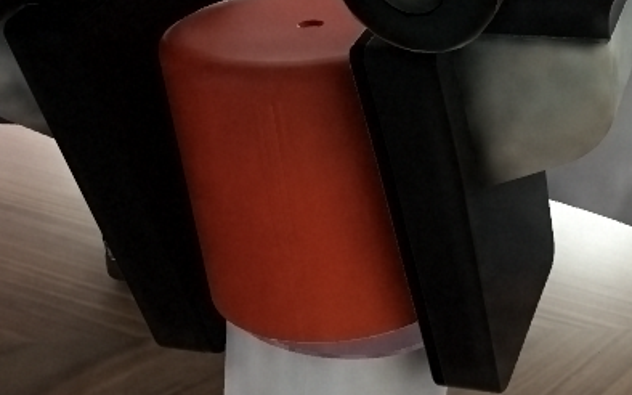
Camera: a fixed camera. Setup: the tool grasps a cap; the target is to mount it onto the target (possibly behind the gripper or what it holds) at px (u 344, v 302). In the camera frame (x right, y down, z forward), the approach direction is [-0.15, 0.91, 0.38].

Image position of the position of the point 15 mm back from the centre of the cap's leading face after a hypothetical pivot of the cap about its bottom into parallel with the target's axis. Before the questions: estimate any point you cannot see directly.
(358, 129)

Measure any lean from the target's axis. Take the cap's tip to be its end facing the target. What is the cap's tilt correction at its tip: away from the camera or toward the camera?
The tip needs 5.1° toward the camera.

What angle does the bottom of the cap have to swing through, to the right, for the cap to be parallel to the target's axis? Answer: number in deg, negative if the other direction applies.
-10.9

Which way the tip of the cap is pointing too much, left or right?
It points too much to the right.

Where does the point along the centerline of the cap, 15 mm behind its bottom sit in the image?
(327, 134)

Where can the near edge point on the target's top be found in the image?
(340, 358)

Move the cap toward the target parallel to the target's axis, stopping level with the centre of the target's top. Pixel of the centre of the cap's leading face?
(345, 304)

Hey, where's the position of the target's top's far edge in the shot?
(348, 256)

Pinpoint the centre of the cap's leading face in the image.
(348, 269)

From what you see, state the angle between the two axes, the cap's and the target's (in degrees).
12.0
